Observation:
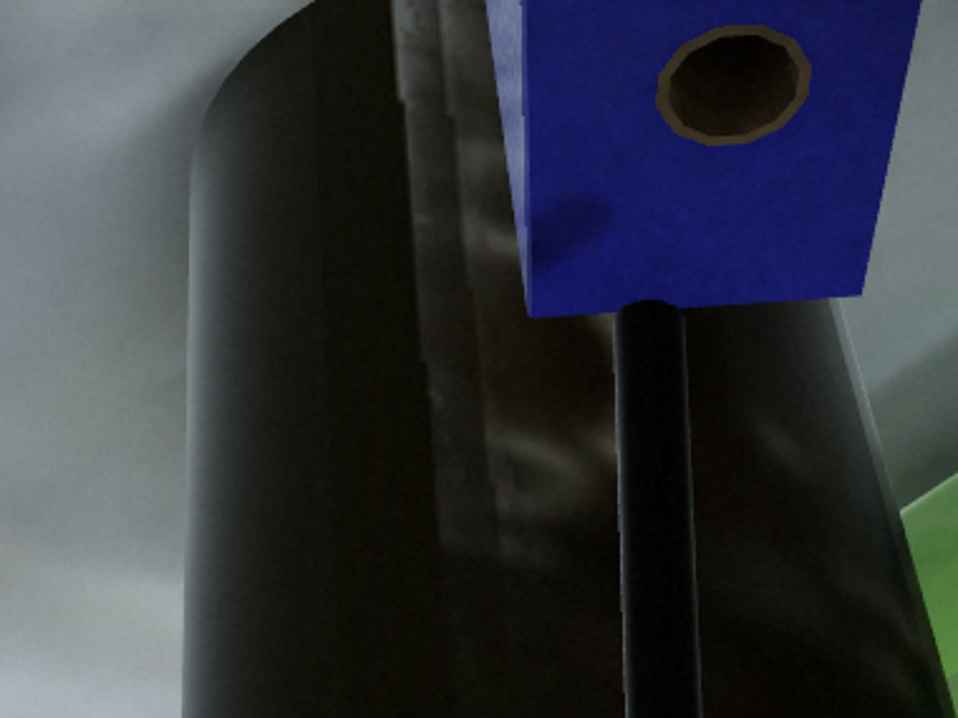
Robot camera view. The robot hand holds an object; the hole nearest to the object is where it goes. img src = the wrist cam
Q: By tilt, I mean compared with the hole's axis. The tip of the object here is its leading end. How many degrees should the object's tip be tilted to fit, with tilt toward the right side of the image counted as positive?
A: -5.9°
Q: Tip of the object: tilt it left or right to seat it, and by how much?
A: Left by 5.9°
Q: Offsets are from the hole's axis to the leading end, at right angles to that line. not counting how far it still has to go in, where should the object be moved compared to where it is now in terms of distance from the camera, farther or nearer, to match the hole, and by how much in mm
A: nearer, 5.9 mm
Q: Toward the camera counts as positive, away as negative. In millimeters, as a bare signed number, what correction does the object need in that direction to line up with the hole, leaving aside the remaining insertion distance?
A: 5.9
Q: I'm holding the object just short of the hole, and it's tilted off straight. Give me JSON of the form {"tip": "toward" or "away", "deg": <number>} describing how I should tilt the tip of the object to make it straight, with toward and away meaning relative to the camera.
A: {"tip": "away", "deg": 2.0}
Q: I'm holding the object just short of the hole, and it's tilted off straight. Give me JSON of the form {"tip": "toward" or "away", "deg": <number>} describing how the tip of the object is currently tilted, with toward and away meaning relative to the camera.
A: {"tip": "toward", "deg": 2.0}
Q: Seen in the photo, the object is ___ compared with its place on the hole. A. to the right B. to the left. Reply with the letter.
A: B
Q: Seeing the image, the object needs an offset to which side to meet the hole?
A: The right
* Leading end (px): (648, 322)
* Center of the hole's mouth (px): (733, 87)
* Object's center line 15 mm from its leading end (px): (657, 545)
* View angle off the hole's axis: 46.2 deg
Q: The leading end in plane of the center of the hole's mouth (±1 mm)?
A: No
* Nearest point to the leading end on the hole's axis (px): (760, 231)
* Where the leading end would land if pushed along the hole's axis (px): (626, 181)
